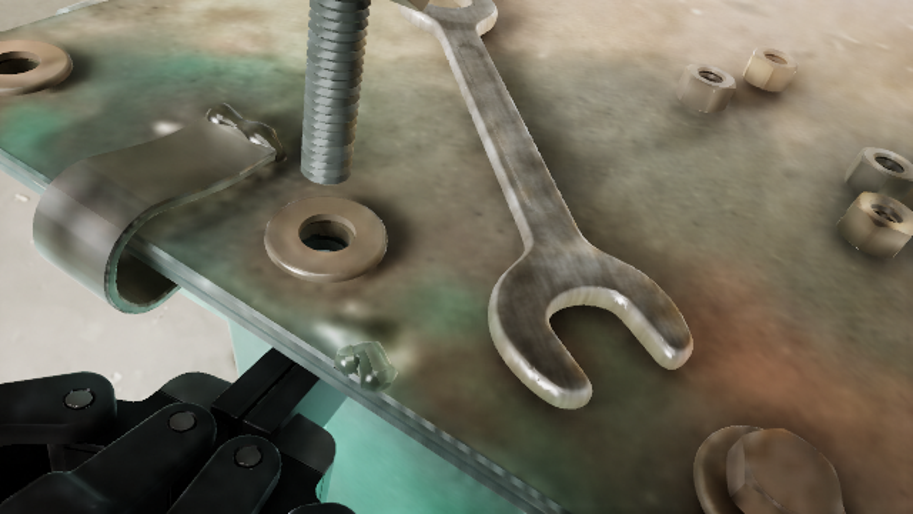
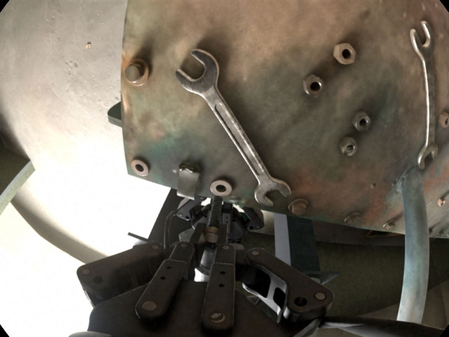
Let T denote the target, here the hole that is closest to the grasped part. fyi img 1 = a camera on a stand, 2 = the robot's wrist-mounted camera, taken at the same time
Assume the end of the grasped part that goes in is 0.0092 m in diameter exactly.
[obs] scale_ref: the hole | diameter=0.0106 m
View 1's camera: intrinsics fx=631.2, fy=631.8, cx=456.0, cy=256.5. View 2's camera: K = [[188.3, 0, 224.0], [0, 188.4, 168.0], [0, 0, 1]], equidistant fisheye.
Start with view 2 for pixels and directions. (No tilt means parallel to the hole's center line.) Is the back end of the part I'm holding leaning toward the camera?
Yes.

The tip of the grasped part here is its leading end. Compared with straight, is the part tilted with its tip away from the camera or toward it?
It's tilted with its tip away from the camera.

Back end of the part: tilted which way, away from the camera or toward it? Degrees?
Toward the camera, 2.3°

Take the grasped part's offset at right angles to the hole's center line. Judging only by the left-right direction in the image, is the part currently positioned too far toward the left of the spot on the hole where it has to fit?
Yes

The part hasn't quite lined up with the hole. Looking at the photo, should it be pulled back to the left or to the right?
It should be pulled back to the right.

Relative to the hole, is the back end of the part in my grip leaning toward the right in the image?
Yes

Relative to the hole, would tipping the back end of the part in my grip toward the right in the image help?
No

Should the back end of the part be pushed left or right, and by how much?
Left, 1.9°
